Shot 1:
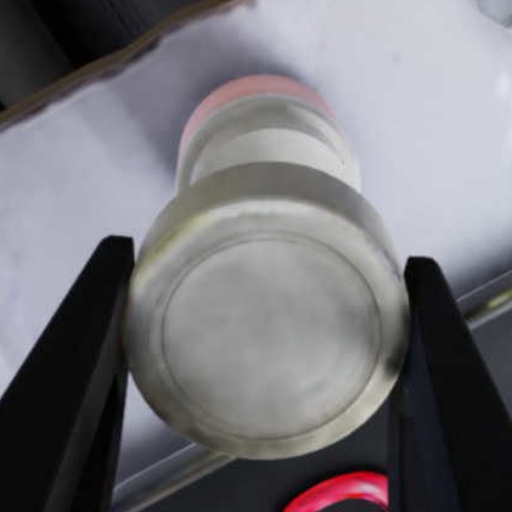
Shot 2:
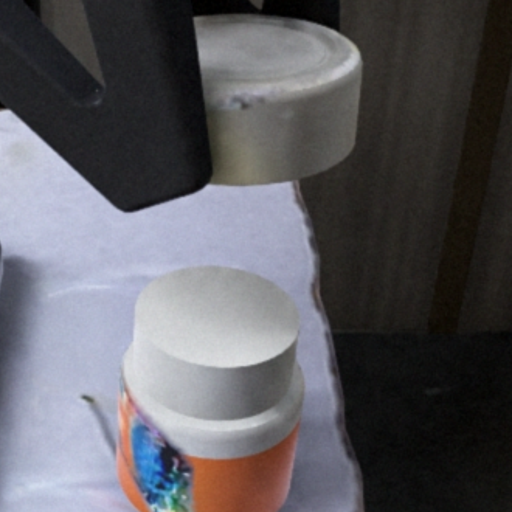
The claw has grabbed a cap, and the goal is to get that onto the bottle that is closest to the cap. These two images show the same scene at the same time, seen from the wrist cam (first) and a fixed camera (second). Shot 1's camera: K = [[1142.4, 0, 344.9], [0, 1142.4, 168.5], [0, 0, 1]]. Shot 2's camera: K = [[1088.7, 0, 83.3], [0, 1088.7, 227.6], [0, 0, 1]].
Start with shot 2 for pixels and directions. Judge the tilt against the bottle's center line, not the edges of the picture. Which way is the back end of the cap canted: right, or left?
It's canted left.
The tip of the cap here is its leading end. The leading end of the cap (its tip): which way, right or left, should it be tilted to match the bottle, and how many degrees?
Left, 3°
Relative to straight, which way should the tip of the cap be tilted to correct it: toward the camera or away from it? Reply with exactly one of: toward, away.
away
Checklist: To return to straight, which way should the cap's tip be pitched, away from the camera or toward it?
The tip should be pitched 5° away from the camera.
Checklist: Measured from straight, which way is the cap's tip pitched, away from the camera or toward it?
The tip is pitched 5° toward the camera.
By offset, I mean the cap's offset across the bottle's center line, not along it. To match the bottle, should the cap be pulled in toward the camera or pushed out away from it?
Pulled in
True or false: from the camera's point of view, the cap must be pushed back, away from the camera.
False
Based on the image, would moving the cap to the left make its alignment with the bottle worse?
No
